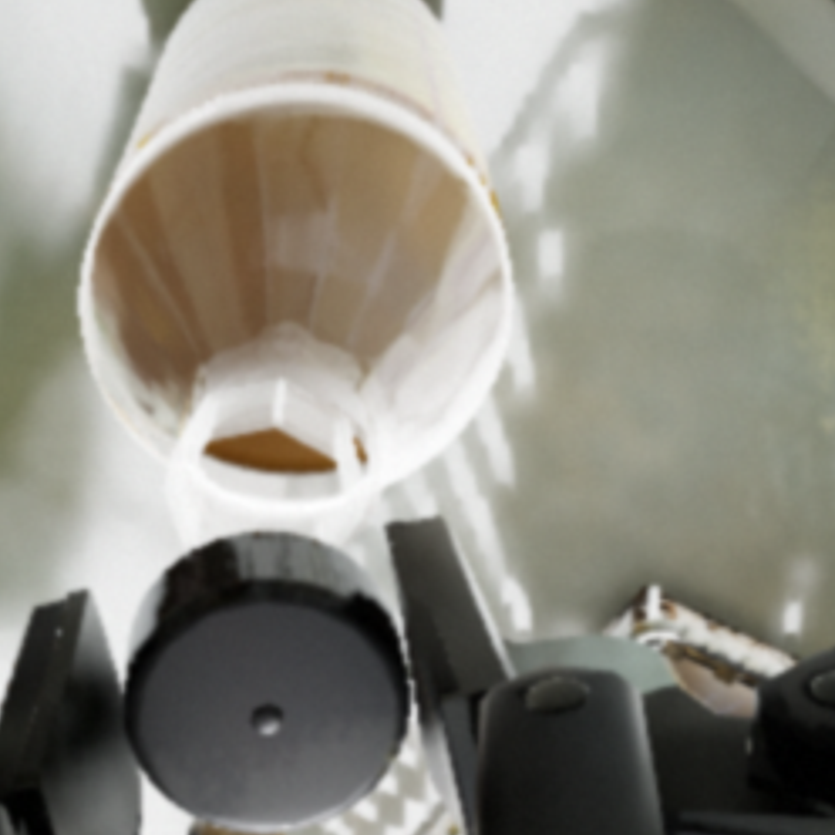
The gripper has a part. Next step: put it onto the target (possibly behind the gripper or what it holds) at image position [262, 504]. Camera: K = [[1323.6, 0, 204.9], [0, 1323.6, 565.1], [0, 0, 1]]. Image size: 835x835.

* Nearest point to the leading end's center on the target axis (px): (248, 637)
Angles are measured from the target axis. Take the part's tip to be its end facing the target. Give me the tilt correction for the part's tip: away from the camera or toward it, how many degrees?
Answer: Toward the camera, 11°
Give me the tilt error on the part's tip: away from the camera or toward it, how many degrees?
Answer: Away from the camera, 11°
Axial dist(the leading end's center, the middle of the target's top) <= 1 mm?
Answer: No
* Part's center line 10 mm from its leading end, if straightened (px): (257, 718)
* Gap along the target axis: 2.67 cm
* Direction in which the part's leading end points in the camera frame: [0.03, -0.42, 0.91]
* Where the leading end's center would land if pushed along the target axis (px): (275, 521)
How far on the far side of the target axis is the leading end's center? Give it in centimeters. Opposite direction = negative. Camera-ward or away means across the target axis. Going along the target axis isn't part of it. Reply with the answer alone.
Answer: 0.24
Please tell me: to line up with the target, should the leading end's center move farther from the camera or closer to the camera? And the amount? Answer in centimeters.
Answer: Closer, 0.24 cm
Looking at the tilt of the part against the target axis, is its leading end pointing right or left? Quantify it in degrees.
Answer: Left, 3°
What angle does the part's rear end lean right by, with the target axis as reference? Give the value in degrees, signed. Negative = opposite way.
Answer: 3
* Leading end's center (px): (263, 656)
